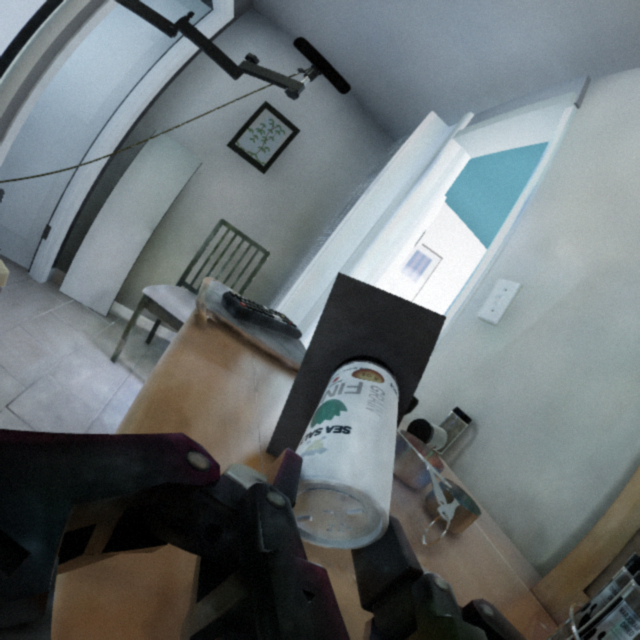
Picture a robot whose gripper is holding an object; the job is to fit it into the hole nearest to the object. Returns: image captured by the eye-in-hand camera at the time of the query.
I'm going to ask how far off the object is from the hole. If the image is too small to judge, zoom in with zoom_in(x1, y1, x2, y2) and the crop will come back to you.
zoom_in(190, 290, 490, 590)
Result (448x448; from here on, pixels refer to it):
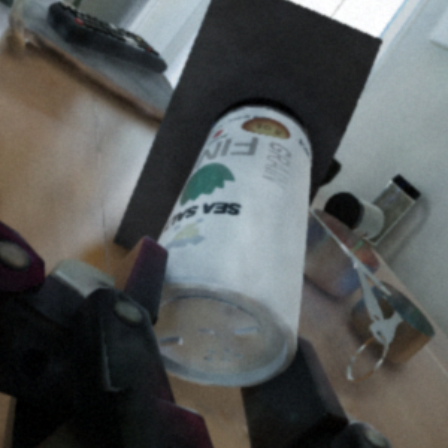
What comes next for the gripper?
Tilt the object's back end 7 deg right and 16 deg toward the top of the picture, pivoting on its leading end. Shift the object 0.6 mm toward the bottom of the picture. Then slide it straight in.
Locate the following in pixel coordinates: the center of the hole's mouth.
(258, 148)
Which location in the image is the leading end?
(258, 153)
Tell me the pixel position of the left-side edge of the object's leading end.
(205, 149)
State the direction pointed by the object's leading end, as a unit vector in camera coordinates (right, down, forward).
[0.24, -0.29, 0.93]
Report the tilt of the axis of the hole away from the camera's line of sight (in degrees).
13
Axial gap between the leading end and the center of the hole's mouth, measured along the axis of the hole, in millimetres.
Unclear from nearly end-on: roughly 2 to 23 mm. A look from the side would settle it.
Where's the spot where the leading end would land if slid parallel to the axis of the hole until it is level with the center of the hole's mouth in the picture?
(258, 147)
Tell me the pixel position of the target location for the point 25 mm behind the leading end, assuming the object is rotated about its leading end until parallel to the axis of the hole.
(258, 170)
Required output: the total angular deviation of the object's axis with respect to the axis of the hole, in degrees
18
